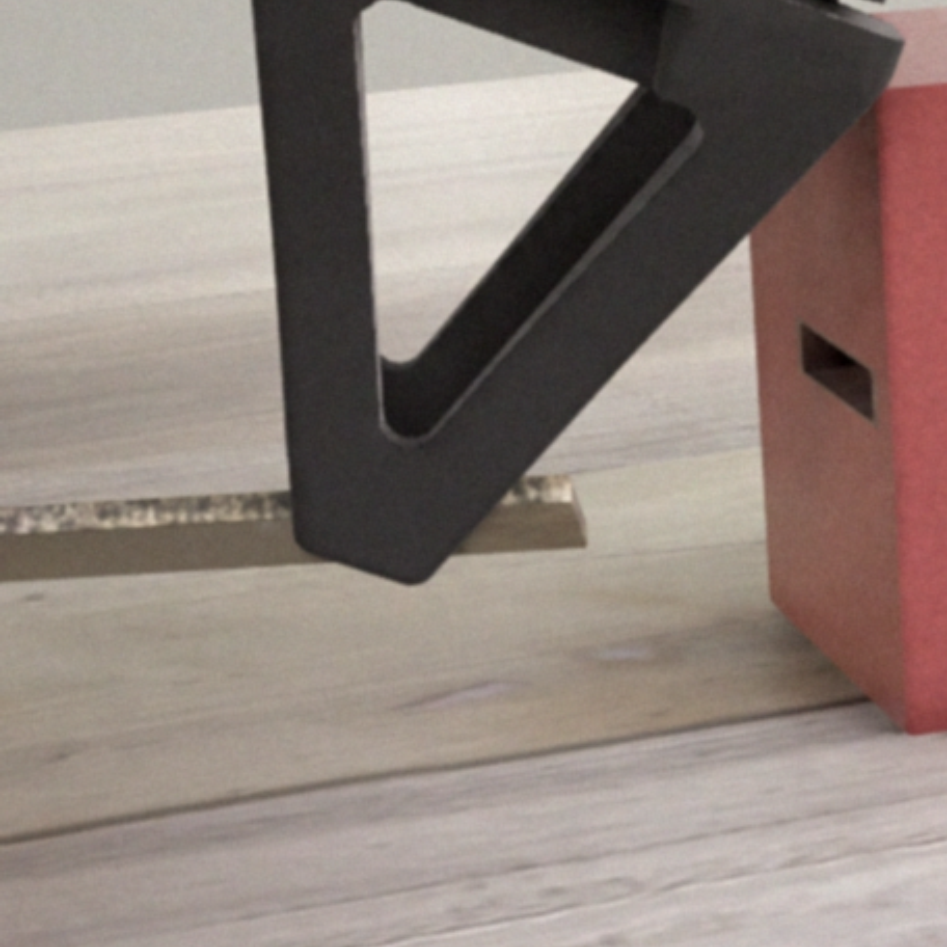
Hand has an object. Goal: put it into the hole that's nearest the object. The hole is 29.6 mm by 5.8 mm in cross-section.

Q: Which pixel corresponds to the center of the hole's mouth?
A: (835, 370)
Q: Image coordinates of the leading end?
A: (579, 511)
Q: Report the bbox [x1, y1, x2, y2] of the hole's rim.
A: [800, 321, 873, 423]
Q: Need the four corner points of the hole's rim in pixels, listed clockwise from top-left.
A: (800, 321), (871, 371), (873, 423), (802, 370)
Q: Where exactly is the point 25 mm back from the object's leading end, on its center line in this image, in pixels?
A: (350, 525)
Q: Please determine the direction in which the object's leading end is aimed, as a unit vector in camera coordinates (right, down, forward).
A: [1.00, -0.06, 0.00]
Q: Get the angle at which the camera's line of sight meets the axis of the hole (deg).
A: 76
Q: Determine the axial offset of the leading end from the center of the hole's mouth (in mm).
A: 31.3
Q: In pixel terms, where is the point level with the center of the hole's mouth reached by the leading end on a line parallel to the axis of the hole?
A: (855, 479)
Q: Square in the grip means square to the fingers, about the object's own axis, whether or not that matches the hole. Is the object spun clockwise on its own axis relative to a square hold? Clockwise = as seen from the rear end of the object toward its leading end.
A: no
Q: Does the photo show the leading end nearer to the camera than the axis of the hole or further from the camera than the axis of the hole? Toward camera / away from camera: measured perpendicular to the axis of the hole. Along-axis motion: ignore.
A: nearer
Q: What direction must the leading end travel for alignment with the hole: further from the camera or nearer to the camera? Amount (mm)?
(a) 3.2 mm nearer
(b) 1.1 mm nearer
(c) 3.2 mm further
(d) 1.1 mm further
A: c
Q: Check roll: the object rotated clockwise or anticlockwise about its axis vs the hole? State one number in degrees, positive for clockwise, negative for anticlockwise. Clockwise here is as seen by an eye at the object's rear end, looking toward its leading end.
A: -25
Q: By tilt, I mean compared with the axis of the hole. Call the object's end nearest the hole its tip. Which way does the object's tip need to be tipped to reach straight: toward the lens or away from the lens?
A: Away from the lens, by 14°.
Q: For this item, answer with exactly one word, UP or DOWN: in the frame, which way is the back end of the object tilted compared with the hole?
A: UP
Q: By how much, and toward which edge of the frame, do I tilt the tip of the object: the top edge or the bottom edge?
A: 3° toward the top edge
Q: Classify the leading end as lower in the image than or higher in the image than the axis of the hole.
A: lower
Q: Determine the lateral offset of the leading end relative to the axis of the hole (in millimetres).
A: 12.7
